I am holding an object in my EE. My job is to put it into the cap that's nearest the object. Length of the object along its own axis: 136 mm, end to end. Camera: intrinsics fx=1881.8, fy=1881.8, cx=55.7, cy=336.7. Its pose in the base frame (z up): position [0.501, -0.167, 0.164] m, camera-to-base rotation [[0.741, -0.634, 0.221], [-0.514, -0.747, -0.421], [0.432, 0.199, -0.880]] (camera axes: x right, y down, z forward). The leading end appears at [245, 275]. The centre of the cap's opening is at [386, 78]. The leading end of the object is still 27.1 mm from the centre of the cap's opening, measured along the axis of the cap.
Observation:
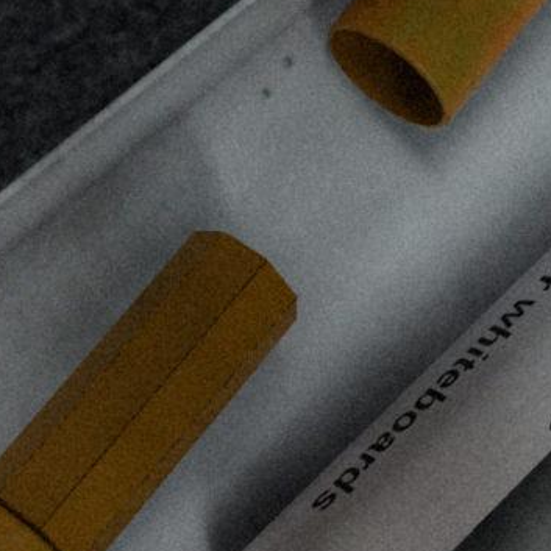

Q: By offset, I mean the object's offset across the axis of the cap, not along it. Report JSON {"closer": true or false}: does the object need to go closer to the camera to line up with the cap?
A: {"closer": false}
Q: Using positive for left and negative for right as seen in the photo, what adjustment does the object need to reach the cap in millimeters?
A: +1.9 mm
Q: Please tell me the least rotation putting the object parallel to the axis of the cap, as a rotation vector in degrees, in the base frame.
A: [1, -7, 5]
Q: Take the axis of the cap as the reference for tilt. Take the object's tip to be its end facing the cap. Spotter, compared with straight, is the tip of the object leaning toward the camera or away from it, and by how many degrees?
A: Away from the camera, 9°
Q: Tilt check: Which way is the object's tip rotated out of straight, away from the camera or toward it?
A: The tip is rotated 9° away from the camera.
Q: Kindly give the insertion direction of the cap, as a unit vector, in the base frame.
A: [0.98, 0.17, 0.00]
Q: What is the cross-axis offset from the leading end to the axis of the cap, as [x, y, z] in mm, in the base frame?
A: [0.0, 0.0, -3.9]
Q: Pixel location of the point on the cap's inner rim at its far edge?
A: [371, 97]
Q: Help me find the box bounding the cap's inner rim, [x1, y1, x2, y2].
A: [331, 29, 442, 125]
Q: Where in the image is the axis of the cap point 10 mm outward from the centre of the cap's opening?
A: [328, 148]
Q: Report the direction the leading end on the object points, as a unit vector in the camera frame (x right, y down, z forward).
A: [0.63, -0.72, 0.29]
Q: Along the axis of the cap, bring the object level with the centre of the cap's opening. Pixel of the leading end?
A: [408, 81]
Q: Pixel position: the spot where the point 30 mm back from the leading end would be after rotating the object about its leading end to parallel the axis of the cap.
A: [58, 500]
